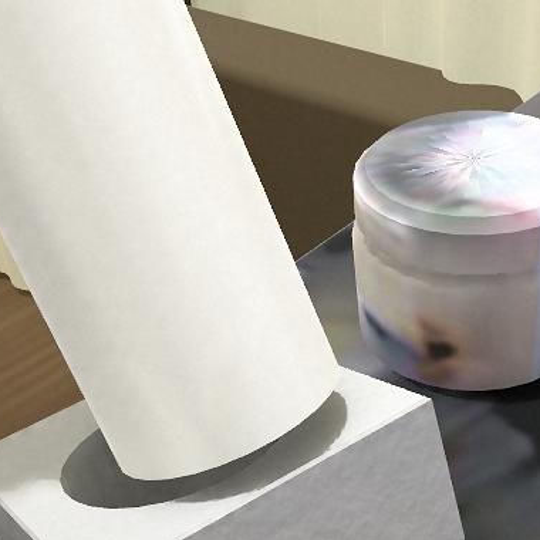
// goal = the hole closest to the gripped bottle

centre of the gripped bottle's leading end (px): (227, 412)
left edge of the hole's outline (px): (59, 479)
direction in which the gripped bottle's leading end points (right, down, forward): [0.40, 0.87, 0.29]
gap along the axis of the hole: 5.2 mm
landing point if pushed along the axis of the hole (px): (235, 437)
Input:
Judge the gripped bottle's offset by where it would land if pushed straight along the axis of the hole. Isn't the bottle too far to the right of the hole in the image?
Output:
Yes
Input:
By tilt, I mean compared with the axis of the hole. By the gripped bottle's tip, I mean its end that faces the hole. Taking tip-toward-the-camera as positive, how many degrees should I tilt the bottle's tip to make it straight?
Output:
-4 degrees
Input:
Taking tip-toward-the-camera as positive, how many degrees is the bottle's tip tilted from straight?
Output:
4 degrees
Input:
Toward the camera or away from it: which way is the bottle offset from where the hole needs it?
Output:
Toward
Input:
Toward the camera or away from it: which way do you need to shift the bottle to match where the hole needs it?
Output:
Away
